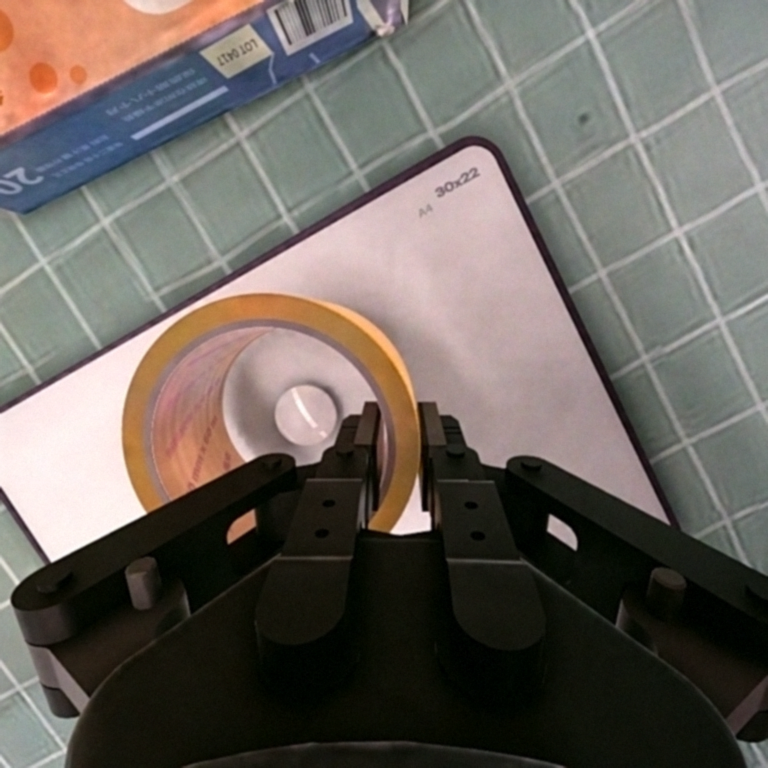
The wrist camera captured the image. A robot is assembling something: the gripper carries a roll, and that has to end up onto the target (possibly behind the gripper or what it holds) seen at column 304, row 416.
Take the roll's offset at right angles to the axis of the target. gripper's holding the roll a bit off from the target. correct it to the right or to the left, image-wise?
to the left

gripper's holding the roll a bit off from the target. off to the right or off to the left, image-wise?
to the right

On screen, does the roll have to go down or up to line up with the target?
Down

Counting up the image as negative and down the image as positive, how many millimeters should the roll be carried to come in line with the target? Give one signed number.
+5.7 mm

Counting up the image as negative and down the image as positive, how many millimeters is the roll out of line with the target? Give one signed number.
-5.7 mm
